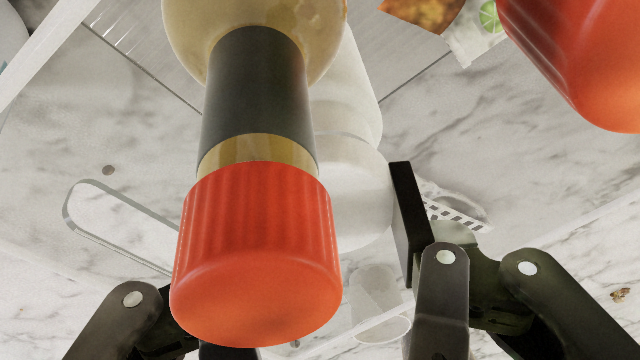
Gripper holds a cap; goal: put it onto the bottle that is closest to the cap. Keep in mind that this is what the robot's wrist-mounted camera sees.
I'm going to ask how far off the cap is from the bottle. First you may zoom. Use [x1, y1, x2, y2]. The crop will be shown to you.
[190, 50, 420, 280]
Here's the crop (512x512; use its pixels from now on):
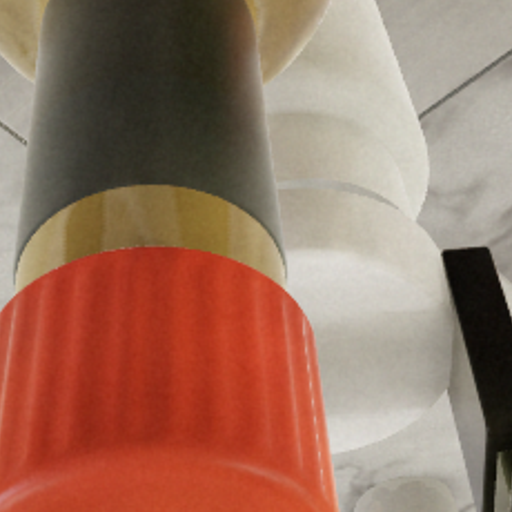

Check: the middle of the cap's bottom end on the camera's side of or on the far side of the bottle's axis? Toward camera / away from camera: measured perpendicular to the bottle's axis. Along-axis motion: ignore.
camera's side

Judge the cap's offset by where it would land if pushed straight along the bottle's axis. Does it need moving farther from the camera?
Yes.

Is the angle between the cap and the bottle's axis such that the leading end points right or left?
right

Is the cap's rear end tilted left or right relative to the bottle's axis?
left

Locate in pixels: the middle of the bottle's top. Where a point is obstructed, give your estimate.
(300, 279)

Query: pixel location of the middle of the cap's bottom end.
(297, 301)

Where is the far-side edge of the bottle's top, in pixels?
(313, 361)

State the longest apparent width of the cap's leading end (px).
301

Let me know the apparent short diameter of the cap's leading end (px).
209

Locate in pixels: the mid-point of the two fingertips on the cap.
(298, 302)

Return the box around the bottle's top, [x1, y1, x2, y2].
[173, 179, 423, 363]

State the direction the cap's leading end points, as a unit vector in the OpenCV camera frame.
[-0.05, -0.71, 0.70]

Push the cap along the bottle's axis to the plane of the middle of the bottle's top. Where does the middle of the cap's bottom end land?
(293, 272)
